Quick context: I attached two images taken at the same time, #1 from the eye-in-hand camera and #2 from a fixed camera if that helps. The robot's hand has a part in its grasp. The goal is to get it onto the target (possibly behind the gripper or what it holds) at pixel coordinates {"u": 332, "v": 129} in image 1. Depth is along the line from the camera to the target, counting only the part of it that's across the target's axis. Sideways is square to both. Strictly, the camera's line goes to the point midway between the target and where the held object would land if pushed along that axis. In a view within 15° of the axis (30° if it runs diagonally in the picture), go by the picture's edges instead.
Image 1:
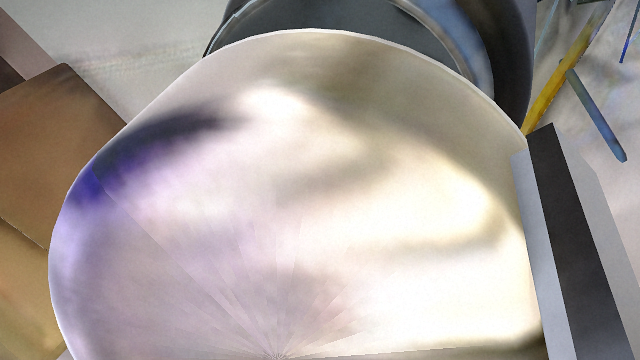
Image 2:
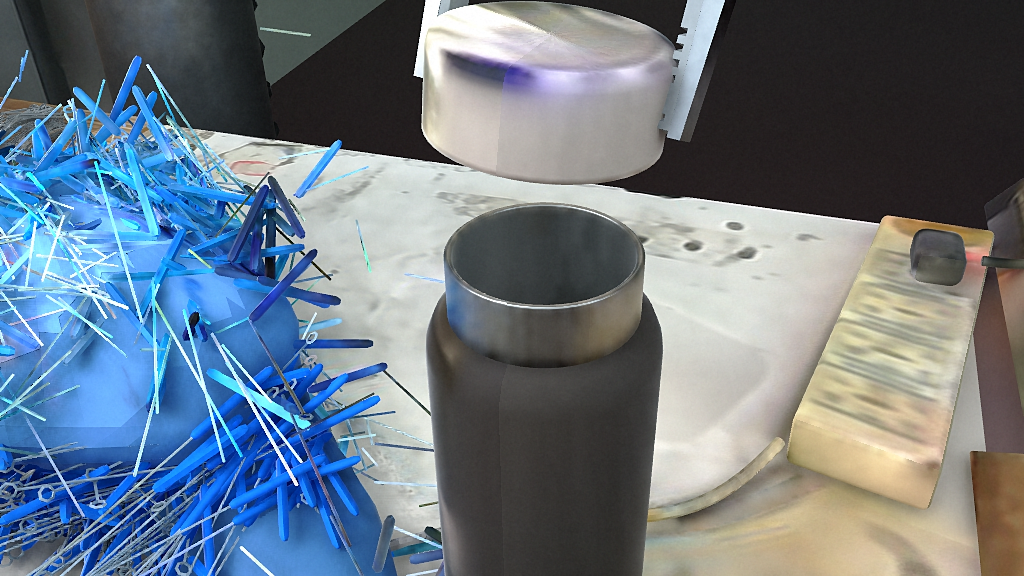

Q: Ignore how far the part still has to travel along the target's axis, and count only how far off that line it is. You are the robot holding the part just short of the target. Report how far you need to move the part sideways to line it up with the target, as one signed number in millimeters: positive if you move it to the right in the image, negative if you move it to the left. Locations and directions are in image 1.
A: -9.7 mm

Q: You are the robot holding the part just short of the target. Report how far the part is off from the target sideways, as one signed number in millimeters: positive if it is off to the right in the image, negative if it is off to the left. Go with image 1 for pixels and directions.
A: +9.7 mm

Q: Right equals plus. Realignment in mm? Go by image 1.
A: -9.7 mm

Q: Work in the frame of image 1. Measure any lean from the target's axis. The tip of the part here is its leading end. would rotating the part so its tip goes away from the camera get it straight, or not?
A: yes
